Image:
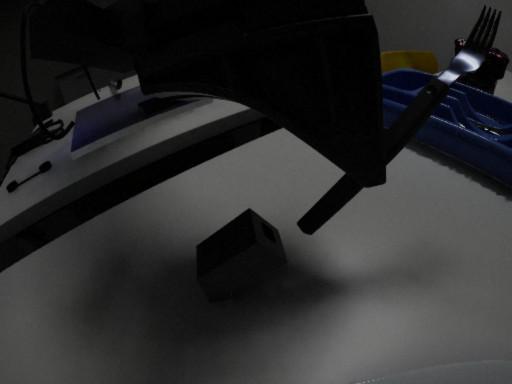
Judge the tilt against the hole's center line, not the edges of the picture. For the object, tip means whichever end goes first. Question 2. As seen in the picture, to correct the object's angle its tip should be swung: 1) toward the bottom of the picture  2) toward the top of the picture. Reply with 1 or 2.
2

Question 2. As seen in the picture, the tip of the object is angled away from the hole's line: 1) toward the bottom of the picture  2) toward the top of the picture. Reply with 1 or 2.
1

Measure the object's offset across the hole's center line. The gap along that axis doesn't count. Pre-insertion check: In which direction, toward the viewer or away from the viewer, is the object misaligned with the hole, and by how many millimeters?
Away from the viewer, 3 mm

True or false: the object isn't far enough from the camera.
False

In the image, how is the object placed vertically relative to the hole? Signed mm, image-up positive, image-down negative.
-9 mm

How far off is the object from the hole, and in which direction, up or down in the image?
9 mm down
